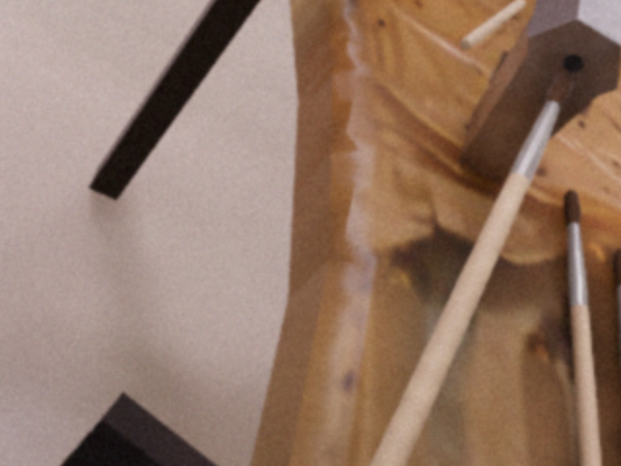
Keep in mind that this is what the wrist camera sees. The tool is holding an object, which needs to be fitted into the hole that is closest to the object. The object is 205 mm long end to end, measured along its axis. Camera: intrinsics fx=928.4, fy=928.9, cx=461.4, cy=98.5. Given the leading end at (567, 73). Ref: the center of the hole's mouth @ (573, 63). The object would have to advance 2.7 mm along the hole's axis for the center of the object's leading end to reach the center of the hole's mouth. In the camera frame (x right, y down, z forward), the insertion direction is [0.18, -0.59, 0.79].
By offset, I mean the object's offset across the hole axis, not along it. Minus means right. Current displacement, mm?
1.1 mm
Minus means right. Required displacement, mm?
-1.1 mm
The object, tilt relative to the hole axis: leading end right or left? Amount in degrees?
9° right
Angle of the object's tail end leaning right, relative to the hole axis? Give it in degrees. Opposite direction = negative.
-9
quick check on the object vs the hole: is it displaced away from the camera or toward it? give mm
away from the camera, 2.1 mm
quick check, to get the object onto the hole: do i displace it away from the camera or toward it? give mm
toward the camera, 2.1 mm
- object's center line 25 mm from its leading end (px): (546, 120)
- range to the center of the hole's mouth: 29.0 cm
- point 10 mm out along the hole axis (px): (570, 82)
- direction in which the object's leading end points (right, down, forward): [0.33, -0.56, 0.76]
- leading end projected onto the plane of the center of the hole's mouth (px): (568, 68)
